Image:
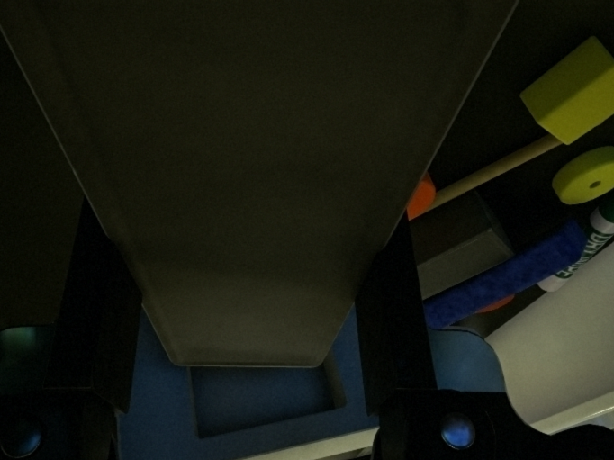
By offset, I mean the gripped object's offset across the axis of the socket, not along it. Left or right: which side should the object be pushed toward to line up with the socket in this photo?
right
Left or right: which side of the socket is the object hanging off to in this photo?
left
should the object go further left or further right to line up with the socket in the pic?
further right
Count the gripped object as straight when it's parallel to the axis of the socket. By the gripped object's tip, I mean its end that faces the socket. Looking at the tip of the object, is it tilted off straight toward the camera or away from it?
Away
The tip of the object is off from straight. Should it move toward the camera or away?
toward
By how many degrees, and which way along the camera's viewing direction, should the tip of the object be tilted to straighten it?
4° toward the camera
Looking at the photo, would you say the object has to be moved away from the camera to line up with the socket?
No
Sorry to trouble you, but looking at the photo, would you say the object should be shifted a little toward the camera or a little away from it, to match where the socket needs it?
toward
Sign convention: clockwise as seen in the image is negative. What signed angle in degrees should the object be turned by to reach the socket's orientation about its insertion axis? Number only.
12
